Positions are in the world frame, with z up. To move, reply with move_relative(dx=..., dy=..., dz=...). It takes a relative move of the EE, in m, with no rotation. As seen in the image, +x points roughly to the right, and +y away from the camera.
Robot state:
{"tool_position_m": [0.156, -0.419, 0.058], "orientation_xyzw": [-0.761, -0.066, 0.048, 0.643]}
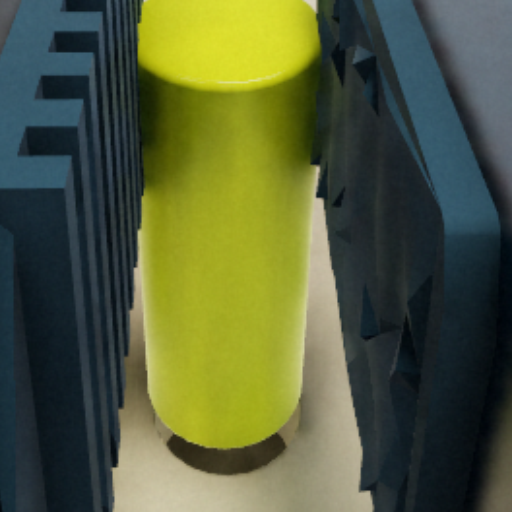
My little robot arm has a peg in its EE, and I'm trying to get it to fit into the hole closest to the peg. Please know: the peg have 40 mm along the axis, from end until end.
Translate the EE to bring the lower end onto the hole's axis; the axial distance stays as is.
move_relative(dx=0.000, dy=0.000, dz=0.000)
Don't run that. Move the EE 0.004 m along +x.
move_relative(dx=0.004, dy=0.000, dz=0.000)
